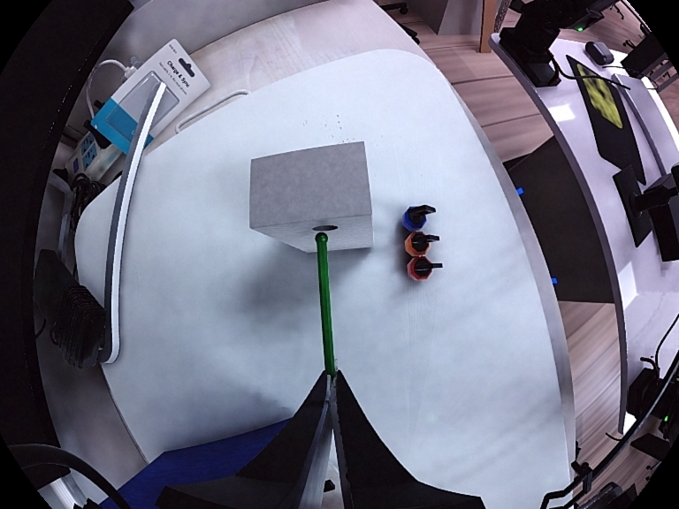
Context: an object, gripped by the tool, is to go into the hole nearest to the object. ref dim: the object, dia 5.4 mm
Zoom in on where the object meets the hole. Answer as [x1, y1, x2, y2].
[270, 200, 380, 310]
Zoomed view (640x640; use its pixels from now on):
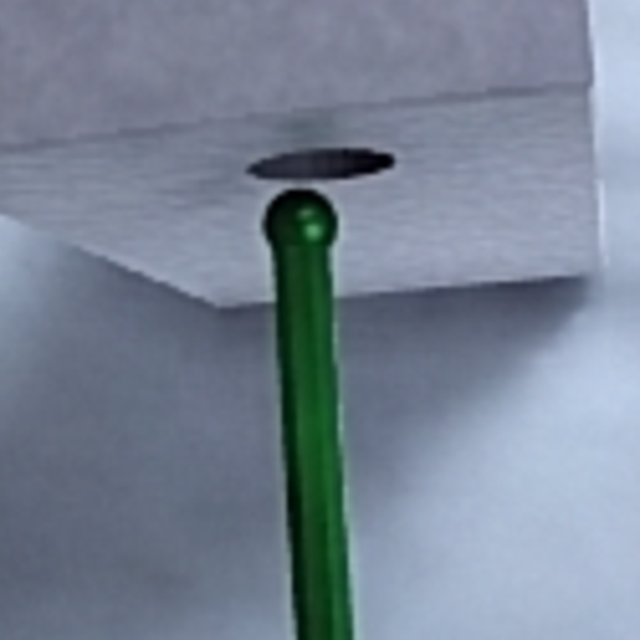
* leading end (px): [298, 188]
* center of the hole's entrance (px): [322, 166]
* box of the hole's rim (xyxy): [248, 149, 396, 181]
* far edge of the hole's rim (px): [322, 181]
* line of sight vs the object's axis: 78 deg
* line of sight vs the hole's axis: 78 deg
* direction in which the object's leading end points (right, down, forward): [-0.06, -0.99, 0.12]
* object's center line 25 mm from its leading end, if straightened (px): [321, 539]
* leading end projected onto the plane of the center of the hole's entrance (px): [296, 156]
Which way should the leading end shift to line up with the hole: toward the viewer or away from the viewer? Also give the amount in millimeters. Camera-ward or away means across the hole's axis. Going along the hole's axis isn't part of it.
away, 3.9 mm
